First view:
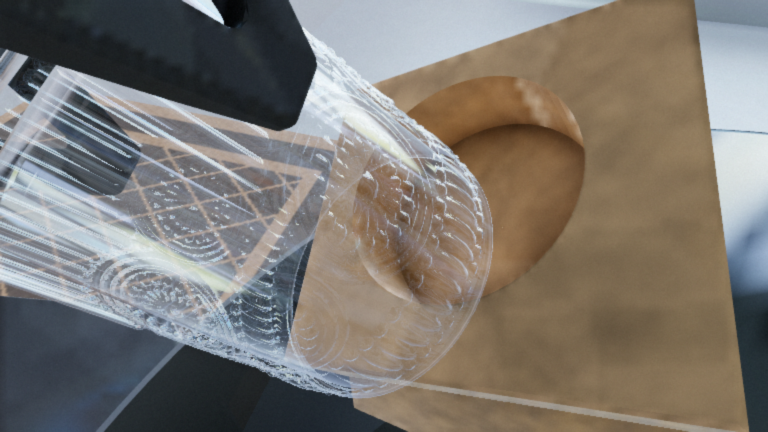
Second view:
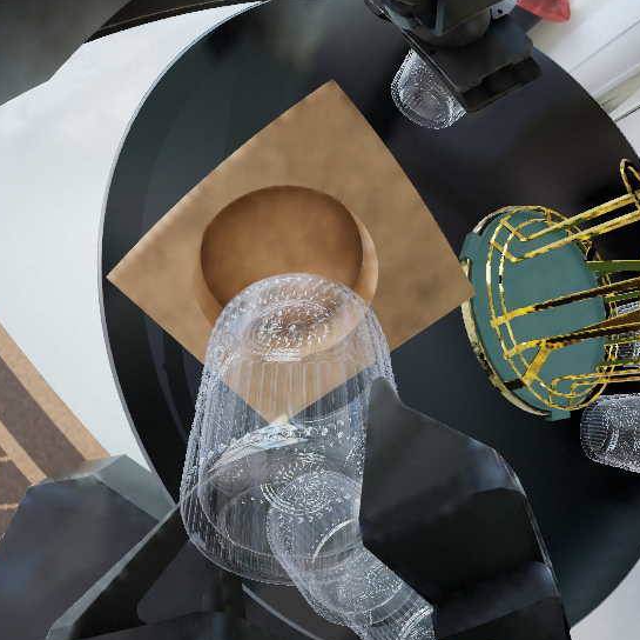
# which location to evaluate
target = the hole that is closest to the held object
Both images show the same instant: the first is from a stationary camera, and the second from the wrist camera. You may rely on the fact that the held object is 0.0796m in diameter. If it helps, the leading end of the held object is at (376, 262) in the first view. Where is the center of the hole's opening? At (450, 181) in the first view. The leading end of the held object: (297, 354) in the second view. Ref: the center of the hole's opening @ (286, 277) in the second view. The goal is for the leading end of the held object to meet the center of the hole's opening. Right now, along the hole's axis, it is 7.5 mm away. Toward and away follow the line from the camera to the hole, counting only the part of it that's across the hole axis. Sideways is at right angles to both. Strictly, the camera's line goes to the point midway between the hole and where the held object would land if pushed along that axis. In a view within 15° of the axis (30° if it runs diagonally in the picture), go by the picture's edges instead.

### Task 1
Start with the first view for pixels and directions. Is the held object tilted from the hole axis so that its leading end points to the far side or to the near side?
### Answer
Near side
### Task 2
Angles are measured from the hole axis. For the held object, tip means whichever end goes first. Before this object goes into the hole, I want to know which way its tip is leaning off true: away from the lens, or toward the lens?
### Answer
Toward the lens
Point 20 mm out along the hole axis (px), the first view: (418, 149)
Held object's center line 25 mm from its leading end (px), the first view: (318, 228)
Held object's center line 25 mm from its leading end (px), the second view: (297, 385)
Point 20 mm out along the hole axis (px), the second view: (289, 294)
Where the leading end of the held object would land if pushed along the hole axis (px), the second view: (296, 346)
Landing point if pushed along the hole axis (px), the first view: (390, 270)
